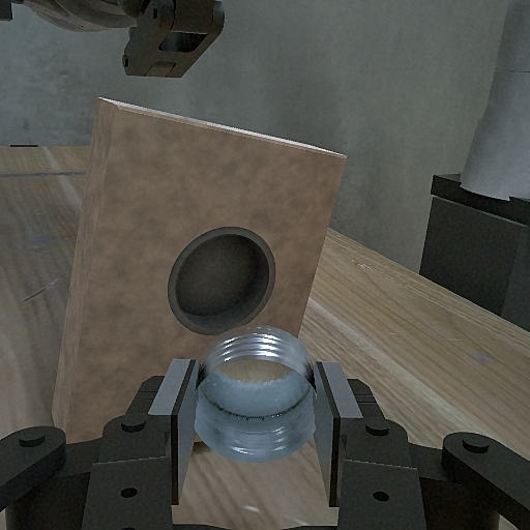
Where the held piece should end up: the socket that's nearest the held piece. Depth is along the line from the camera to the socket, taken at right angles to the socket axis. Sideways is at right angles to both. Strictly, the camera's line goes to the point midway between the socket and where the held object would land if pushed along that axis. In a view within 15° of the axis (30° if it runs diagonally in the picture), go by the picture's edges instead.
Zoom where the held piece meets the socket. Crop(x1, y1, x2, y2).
crop(100, 160, 420, 480)
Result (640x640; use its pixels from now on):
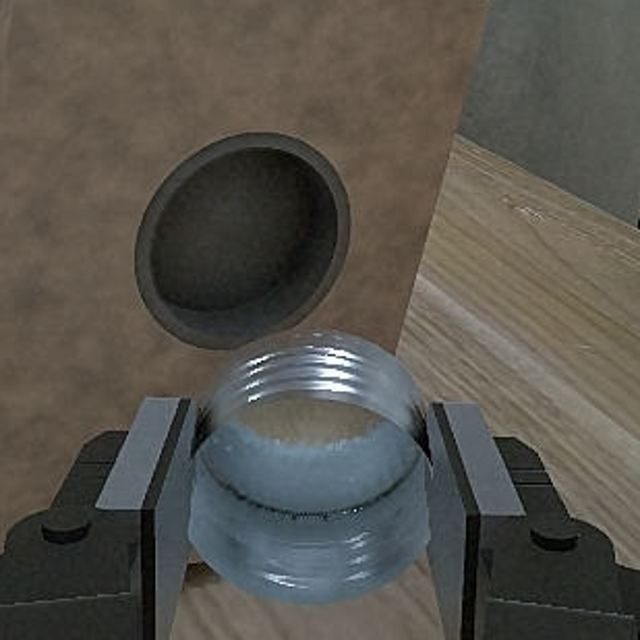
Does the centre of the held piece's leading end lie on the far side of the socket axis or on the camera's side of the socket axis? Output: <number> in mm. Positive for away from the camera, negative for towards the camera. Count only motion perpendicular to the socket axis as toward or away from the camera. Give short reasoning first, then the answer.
Leading end at (310, 425), socket at (247, 244)
Gap along the axis ≈ 37.9 mm
Pushed straight in, it lands at (218, 319)
Its miss has a component of 32.9 px away from the camera
Scale that way ≈ 4.63 px/mm
Offset = 32.9 / 4.63 = 7.1 mm
Answer: 7.1
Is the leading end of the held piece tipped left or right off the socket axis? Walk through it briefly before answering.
Leading end at (310, 425)
10 mm back along its center line: (310, 467)
If it were straight, that would be at (341, 460)
The difference has a component of 26.5 px left
At about 7.04 px/mm, that's 26.5 / 7.04 = 3.8 mm
Its rear end leans asin(3.8 / 10) = 22° that way, so its leading end points right
Answer: right
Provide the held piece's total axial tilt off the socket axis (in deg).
27°
